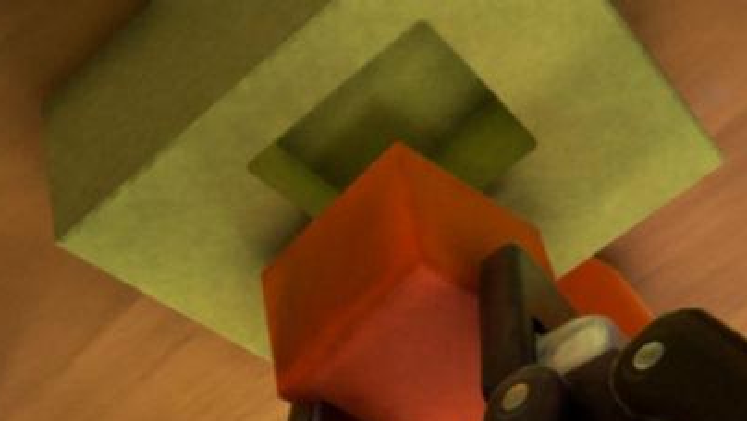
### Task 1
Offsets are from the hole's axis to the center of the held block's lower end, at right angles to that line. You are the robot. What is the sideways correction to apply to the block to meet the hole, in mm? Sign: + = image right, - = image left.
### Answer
+6 mm
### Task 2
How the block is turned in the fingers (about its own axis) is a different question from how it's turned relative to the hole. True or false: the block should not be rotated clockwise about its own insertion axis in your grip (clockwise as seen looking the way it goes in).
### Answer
False
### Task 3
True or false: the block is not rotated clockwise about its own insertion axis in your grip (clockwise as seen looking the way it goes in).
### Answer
True
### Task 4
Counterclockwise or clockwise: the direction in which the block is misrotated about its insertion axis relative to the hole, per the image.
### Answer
counterclockwise
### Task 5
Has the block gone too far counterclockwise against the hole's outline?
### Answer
Yes
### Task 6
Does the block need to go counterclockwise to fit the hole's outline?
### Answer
No
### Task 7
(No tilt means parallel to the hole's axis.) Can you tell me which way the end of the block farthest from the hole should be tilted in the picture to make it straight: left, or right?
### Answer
Right
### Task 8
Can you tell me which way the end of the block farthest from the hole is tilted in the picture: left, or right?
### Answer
Left
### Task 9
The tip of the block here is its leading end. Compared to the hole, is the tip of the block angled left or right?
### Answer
Right.
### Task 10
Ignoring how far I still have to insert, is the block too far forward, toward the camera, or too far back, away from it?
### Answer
It's too far back.
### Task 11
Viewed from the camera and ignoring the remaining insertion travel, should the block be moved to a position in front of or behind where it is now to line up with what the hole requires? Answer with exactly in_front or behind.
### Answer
in_front
